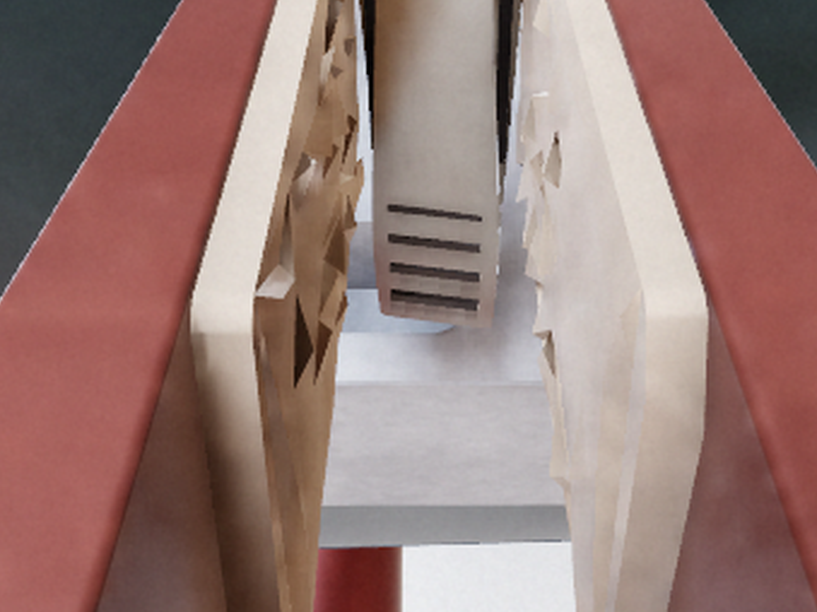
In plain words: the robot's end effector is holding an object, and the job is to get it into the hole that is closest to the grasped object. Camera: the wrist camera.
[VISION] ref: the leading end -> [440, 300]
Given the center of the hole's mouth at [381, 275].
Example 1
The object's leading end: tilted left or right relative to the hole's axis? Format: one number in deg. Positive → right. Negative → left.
-1
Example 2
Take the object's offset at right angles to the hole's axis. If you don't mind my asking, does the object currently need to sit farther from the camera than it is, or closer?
farther
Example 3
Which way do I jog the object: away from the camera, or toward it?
away
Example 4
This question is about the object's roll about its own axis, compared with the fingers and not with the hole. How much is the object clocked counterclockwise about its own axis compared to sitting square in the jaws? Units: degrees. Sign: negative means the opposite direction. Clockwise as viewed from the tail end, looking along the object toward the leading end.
-9
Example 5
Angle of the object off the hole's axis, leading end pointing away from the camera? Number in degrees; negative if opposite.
-12
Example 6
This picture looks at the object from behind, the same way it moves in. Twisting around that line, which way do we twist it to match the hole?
Counterclockwise.
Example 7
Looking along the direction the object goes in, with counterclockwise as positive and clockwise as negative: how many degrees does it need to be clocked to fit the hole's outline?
8°
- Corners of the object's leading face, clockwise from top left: [392, 267], [497, 279], [491, 337], [380, 323]
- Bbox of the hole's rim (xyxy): [300, 220, 458, 333]
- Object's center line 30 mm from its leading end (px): [440, 28]
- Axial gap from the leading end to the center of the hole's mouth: 11 mm
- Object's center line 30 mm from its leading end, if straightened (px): [437, 96]
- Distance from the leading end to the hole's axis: 10 mm
